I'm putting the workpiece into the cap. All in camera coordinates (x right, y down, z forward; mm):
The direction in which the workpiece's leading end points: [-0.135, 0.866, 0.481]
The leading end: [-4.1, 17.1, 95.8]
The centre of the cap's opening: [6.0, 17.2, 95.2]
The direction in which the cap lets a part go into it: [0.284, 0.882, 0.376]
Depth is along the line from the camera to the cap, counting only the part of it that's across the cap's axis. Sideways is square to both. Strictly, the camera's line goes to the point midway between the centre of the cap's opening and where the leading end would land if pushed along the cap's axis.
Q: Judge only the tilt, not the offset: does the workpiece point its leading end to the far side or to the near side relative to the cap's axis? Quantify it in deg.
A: 11° to the far side
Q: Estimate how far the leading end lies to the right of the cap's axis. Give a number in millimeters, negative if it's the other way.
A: -9.5
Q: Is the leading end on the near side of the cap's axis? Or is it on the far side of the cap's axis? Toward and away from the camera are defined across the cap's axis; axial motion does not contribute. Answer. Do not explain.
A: far side
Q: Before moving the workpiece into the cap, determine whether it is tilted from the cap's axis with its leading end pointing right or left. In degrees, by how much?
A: 23° left
